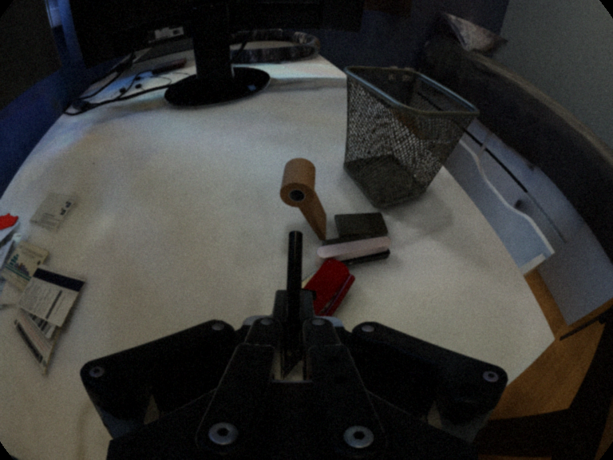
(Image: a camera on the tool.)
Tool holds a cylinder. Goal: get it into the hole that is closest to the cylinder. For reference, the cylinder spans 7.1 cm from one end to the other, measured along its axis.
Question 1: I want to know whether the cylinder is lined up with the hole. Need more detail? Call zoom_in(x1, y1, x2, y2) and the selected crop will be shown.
zoom_in(210, 170, 340, 300)
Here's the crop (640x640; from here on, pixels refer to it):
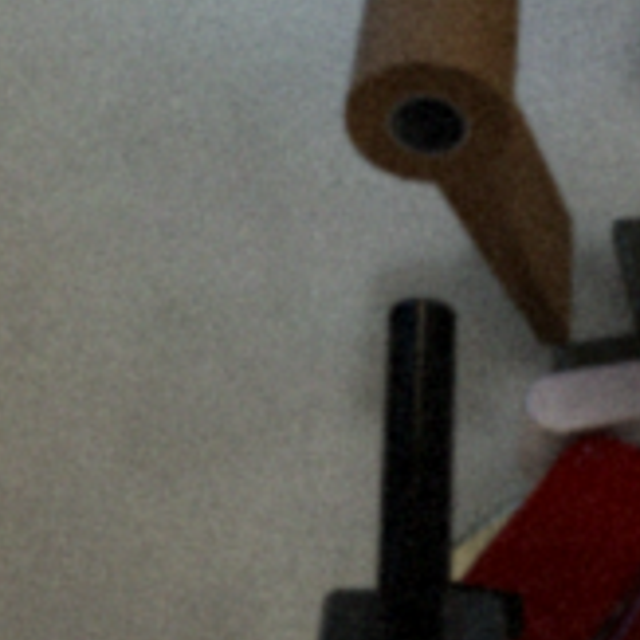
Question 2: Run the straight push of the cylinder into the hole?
No. Swing the cylinder's back end 4° left and 11° closer to the camera, pivoting on its leading end. Move the cylinder 1.9 mm left and 6.2 mm closer to the camera. Then push it straight in.
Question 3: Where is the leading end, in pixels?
[422, 311]
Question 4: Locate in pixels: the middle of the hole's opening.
[428, 125]
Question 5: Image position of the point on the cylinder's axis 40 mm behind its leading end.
[413, 621]
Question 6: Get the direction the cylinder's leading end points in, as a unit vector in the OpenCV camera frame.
[0.01, -0.90, 0.44]
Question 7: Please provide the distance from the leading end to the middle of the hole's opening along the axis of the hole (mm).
27.4 mm
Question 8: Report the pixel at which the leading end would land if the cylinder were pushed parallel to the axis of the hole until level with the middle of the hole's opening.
[438, 158]
